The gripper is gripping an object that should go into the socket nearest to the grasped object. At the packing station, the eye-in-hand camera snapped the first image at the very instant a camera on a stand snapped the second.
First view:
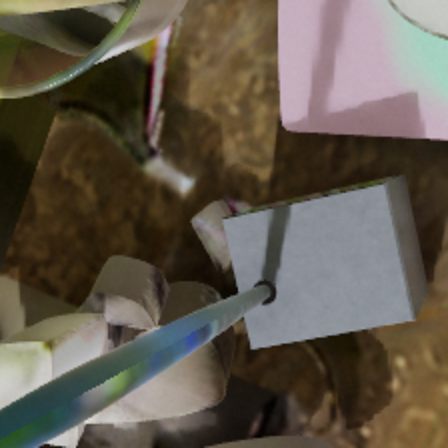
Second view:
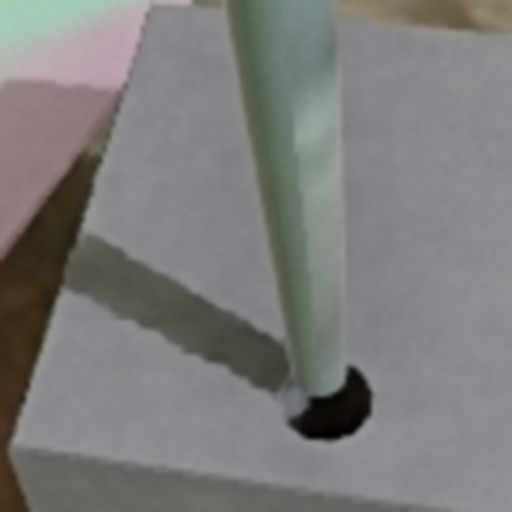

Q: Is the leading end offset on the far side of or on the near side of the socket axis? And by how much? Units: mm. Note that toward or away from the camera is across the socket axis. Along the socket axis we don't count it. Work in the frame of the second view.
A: 0.5 mm to the far side
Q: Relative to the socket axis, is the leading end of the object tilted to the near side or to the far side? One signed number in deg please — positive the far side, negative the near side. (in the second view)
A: -0.6
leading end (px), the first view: (263, 291)
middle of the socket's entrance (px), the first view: (264, 292)
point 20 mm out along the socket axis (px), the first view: (244, 305)
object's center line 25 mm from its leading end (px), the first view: (238, 307)
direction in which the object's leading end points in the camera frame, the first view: [0.27, -0.13, 0.95]
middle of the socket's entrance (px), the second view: (325, 398)
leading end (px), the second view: (319, 372)
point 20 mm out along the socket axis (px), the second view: (315, 214)
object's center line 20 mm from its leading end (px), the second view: (302, 177)
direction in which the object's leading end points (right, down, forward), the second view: [0.09, 0.66, 0.75]
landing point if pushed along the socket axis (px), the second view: (320, 391)
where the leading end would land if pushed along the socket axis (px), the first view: (265, 290)
